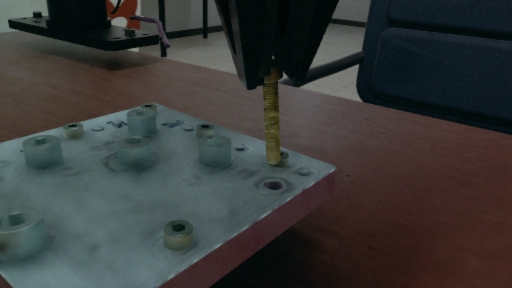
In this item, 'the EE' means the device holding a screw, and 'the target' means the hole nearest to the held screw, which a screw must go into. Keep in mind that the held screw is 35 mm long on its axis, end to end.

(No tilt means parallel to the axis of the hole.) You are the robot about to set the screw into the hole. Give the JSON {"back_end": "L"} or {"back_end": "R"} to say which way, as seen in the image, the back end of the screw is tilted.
{"back_end": "L"}

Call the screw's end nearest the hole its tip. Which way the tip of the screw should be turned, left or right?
It should be turned to the left.

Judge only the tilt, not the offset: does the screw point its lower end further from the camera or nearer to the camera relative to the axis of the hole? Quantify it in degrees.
Further, 5°

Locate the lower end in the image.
[273, 161]

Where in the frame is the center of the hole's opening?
[274, 184]

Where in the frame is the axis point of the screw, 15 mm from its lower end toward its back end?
[272, 121]

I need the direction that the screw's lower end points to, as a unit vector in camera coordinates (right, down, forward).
[0.06, 0.88, 0.47]

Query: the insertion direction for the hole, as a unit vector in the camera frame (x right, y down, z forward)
[-0.04, 0.92, 0.39]

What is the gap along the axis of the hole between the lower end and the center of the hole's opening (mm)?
9.2 mm

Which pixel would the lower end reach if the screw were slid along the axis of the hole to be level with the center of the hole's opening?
[272, 185]
